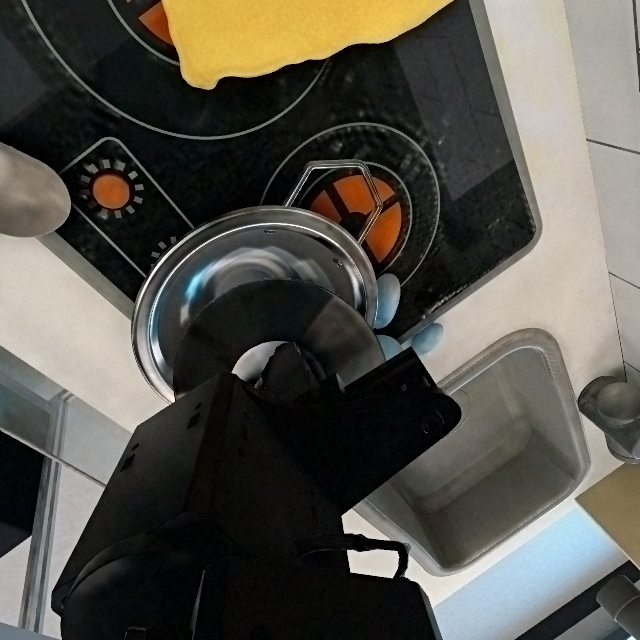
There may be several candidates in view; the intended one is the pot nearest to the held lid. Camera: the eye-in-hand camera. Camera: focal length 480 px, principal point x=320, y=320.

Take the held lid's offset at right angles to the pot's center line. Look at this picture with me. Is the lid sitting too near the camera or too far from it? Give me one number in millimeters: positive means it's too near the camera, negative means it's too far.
-10.1 mm

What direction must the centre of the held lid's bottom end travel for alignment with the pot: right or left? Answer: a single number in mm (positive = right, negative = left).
4.7

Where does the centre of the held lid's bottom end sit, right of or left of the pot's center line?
Left

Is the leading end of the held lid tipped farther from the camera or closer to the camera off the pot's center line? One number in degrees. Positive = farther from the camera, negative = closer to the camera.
31

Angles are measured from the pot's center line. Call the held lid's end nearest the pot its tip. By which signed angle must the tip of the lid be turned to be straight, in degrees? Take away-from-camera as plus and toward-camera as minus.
-31°

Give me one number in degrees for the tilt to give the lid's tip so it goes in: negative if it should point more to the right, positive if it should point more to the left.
+14°
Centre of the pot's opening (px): x=266, y=328
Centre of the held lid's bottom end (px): x=280, y=386
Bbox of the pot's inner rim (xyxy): [153, 226, 364, 411]
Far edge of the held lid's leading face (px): x=310, y=485
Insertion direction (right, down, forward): [-0.34, -0.50, 0.79]
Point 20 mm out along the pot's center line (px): x=279, y=356
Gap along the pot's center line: 24.4 mm
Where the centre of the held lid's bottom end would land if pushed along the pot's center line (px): x=264, y=351
